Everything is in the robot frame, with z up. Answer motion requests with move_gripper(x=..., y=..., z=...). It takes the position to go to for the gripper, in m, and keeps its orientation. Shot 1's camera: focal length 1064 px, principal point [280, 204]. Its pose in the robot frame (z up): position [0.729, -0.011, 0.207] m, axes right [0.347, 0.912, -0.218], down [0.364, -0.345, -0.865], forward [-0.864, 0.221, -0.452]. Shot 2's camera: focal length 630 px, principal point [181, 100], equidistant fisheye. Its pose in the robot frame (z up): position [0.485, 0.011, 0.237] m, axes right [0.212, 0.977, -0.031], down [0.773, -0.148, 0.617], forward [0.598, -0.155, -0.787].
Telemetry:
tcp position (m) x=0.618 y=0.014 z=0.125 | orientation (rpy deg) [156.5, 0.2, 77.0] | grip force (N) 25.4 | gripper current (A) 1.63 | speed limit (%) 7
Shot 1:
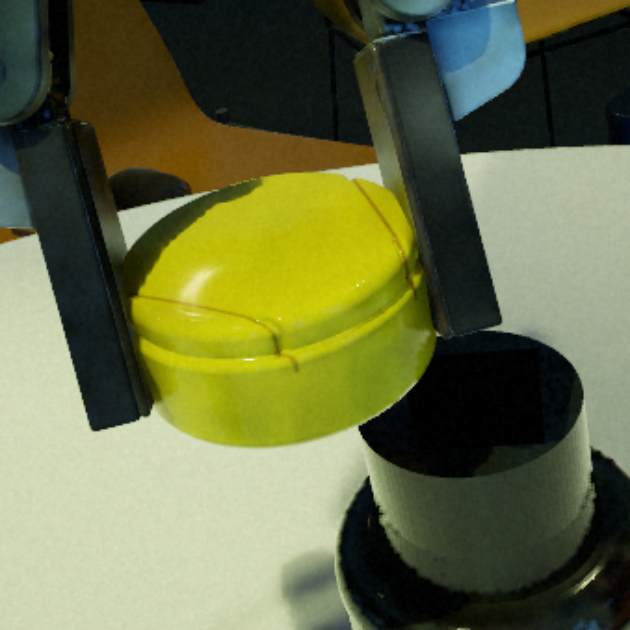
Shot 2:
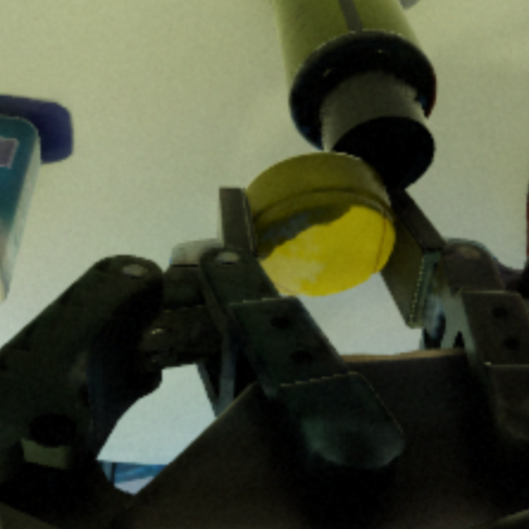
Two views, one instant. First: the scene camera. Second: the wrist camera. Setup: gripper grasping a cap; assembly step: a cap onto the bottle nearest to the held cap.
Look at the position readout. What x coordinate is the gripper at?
0.618 m
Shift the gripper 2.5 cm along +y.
move_gripper(x=0.618, y=0.039, z=0.125)
